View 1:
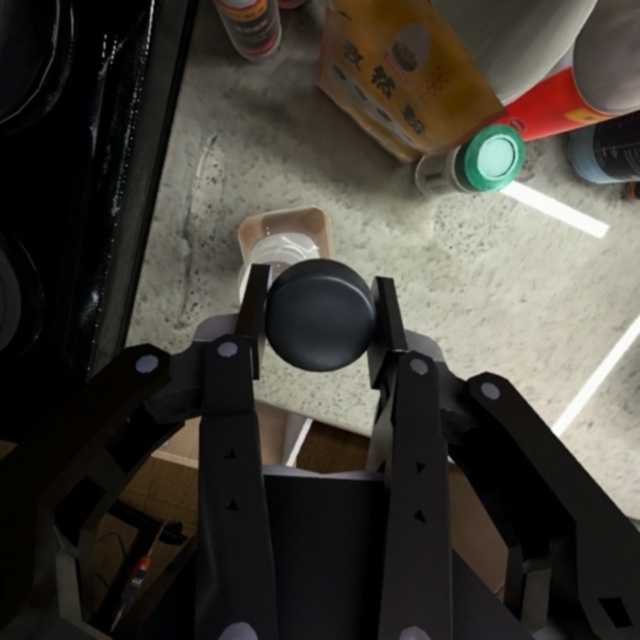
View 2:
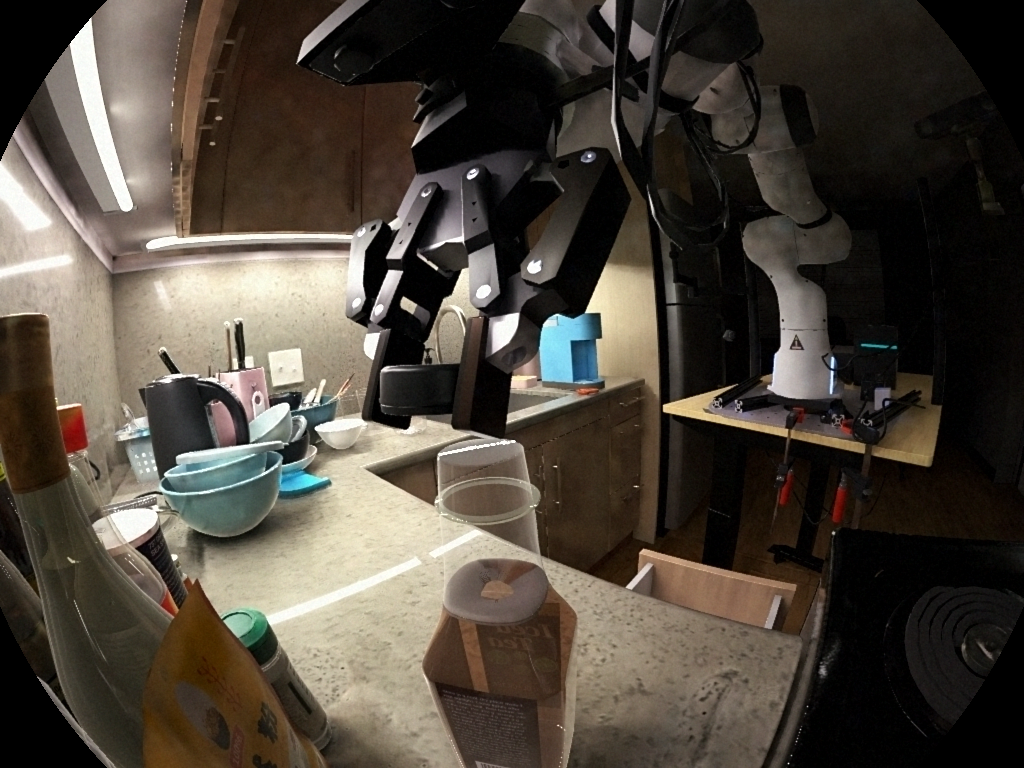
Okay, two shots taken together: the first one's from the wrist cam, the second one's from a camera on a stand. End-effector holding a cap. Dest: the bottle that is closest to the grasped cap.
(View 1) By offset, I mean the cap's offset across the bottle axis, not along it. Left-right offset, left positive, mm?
-17.5 mm
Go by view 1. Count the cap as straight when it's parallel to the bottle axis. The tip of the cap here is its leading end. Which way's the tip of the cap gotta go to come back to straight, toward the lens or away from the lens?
Away
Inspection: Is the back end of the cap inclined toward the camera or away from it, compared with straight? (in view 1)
The back end is inclined 6° away from the camera.
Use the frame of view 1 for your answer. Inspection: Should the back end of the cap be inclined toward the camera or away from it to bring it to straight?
The back end should be inclined 6° toward the camera.
